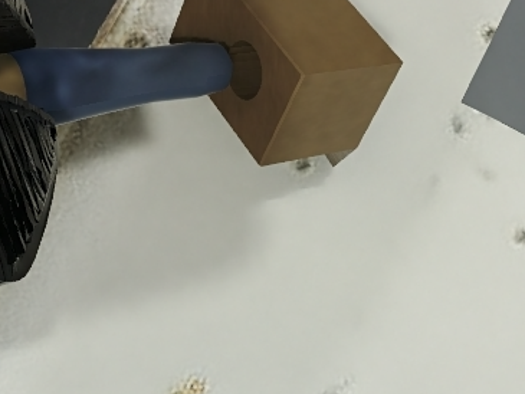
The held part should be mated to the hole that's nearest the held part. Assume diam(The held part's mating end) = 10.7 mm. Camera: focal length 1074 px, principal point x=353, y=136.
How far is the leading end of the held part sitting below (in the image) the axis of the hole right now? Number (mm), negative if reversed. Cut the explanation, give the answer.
-1.3
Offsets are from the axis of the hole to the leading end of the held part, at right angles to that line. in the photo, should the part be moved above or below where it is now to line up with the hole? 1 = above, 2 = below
2
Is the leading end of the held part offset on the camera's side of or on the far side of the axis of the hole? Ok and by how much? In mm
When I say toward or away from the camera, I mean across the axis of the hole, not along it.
Far side, 2.9 mm
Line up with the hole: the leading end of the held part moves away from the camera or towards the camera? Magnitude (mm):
Towards, 2.9 mm
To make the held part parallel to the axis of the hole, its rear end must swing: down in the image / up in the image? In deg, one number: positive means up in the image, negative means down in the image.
0.2
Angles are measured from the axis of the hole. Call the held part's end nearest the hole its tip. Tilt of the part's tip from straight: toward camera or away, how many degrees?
Toward, 2.1°
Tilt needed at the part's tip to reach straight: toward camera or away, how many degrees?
Away, 2.1°
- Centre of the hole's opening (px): x=243, y=70
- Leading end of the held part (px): x=226, y=66
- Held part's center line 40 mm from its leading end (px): x=34, y=88
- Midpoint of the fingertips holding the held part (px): x=20, y=93
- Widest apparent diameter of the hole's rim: 60 px
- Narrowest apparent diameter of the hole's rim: 35 px
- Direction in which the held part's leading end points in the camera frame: [0.76, -0.14, 0.63]
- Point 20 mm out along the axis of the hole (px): x=156, y=80
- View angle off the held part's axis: 57.0°
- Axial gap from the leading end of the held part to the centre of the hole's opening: 2.0 mm
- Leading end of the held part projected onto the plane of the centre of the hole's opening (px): x=234, y=65
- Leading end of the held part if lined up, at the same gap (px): x=235, y=71
